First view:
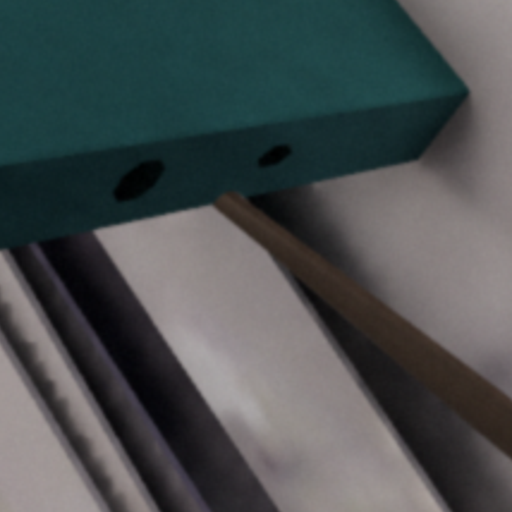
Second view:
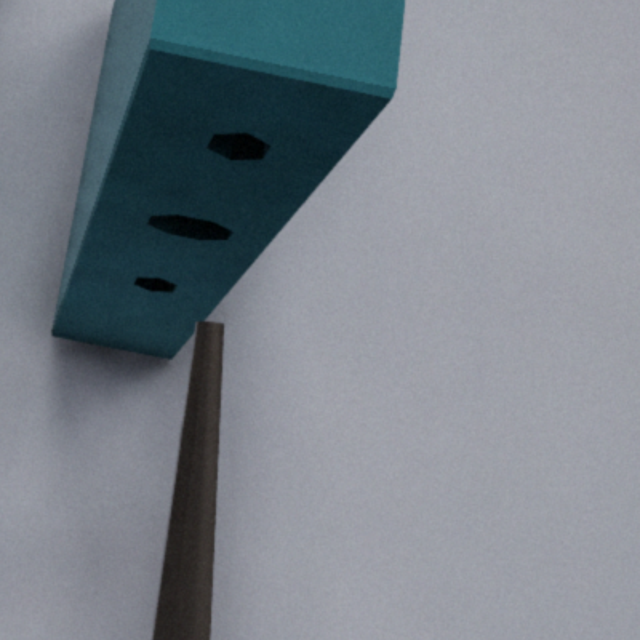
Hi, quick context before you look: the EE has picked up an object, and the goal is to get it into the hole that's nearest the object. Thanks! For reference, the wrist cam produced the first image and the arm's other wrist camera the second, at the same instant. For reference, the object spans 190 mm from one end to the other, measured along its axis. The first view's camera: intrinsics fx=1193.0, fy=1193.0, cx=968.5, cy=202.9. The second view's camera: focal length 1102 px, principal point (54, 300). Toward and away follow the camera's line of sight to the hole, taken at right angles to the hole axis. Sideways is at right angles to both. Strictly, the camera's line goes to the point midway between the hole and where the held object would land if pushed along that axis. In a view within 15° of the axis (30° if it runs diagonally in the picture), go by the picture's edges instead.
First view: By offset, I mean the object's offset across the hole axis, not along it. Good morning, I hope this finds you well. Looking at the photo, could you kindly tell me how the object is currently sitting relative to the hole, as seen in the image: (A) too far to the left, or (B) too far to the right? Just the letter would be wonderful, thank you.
B
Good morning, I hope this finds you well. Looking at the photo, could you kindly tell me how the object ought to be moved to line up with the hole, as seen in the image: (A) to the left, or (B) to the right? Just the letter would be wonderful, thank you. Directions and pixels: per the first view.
A
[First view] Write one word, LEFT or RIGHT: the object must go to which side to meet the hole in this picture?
LEFT
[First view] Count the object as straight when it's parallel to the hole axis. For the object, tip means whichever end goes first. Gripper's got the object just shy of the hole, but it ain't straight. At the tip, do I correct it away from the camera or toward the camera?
Away
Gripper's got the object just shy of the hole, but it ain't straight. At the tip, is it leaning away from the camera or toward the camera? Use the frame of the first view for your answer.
Toward
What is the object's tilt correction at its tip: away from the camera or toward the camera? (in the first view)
The tip needs 3° away from the camera.
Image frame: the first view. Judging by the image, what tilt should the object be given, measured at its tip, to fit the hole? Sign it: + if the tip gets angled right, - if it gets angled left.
12°
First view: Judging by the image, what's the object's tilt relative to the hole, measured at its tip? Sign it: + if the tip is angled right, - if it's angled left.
-12°
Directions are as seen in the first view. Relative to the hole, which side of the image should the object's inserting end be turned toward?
Right
